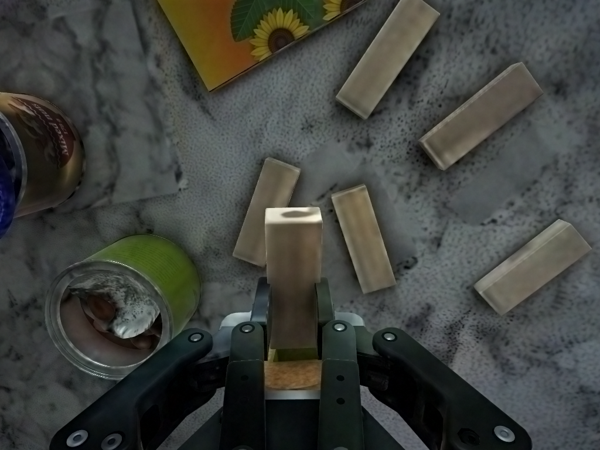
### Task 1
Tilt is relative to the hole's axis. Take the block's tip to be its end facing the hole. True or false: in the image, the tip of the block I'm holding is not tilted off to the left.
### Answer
False
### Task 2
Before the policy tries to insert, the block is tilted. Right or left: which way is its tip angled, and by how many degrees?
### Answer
Left, 6 degrees
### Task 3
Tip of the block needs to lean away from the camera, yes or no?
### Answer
No
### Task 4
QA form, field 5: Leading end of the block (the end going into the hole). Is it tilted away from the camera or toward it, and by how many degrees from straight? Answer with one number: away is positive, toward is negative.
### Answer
16°
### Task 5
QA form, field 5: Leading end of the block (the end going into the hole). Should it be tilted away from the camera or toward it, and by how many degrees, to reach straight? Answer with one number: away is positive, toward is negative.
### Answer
-16°
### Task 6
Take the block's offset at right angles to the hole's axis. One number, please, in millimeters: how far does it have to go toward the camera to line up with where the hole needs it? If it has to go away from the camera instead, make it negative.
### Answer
-10.1 mm
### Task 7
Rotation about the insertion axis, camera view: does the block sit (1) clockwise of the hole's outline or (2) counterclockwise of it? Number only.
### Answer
2
